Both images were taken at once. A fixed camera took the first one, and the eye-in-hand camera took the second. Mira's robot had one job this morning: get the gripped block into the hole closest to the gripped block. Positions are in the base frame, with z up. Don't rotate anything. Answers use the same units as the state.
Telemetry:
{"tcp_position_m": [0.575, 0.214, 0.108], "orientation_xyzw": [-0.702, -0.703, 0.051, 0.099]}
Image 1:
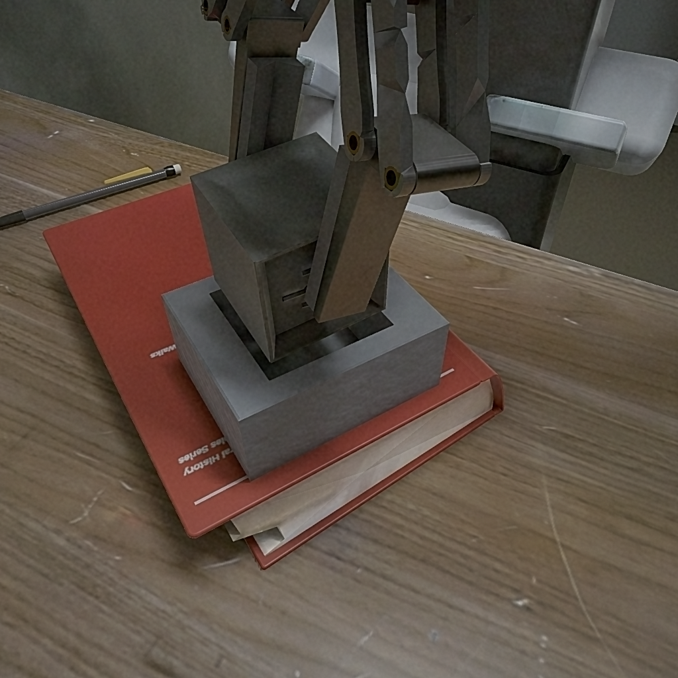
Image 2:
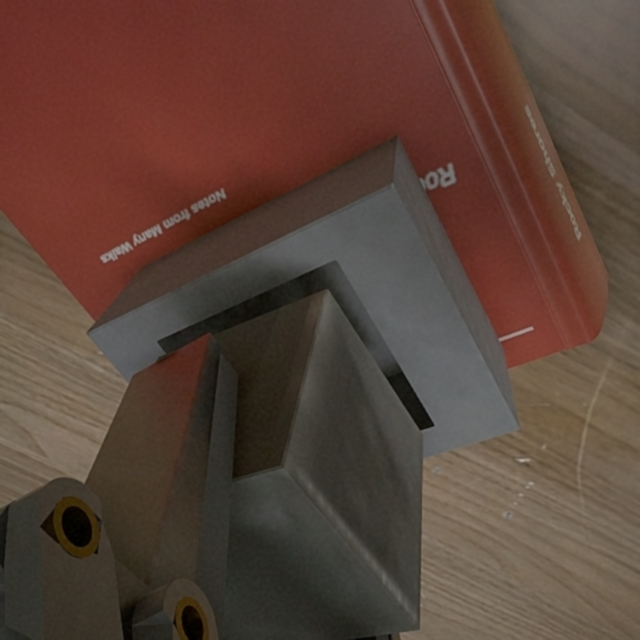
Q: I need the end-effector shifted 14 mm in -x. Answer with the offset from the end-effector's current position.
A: [-0.014, 0.000, 0.000]
